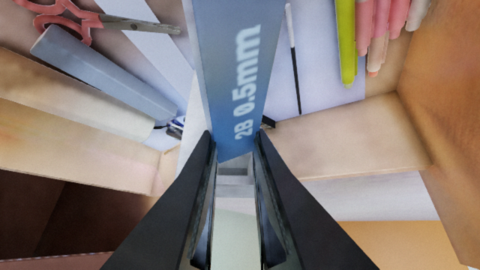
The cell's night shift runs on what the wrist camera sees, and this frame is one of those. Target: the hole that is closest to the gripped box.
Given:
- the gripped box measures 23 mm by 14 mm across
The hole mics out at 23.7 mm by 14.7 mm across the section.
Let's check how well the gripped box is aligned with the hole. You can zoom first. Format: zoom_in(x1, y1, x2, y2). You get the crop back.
zoom_in(110, 0, 320, 210)
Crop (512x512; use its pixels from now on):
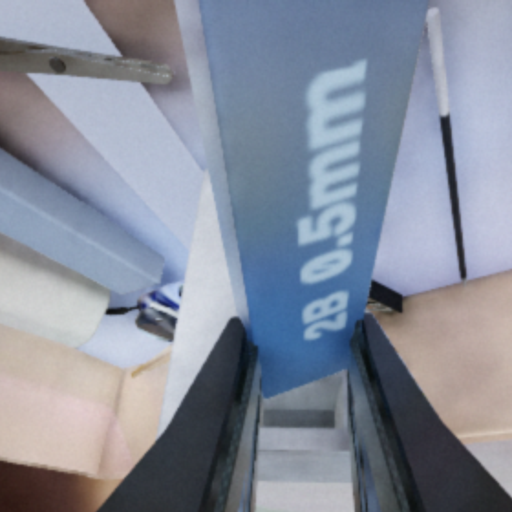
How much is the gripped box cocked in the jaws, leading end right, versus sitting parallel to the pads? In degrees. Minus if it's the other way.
0
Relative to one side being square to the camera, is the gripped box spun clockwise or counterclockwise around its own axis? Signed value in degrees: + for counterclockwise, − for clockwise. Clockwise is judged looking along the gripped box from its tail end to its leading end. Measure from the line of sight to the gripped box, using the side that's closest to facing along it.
22
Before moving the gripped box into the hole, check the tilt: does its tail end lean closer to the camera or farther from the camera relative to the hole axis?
farther
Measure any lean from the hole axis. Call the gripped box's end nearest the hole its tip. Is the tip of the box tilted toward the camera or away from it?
toward
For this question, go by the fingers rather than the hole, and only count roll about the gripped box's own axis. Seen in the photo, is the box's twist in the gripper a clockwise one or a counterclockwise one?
It's a counterclockwise twist.
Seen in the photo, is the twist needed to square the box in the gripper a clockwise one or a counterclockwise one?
It's a clockwise twist.
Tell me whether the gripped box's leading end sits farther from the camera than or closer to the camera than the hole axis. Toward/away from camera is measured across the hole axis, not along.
farther
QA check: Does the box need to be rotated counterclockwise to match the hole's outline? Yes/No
No
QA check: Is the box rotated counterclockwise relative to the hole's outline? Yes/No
Yes
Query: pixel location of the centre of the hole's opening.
(298, 400)
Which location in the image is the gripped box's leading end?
(298, 359)
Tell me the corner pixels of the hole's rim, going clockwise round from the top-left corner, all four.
(255, 373), (342, 375), (343, 428), (250, 427)
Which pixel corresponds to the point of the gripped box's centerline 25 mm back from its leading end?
(298, 295)
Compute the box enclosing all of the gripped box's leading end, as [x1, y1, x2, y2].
[243, 322, 354, 401]
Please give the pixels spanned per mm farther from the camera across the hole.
3.6
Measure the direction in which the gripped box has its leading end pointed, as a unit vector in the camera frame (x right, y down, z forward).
[-0.03, 0.55, 0.83]
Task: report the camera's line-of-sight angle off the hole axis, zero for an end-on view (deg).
19
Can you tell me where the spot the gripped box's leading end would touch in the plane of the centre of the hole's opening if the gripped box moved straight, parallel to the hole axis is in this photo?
(299, 381)
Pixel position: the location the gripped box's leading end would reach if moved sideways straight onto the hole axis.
(297, 380)
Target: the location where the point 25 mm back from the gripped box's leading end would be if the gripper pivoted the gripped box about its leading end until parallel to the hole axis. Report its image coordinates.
(298, 306)
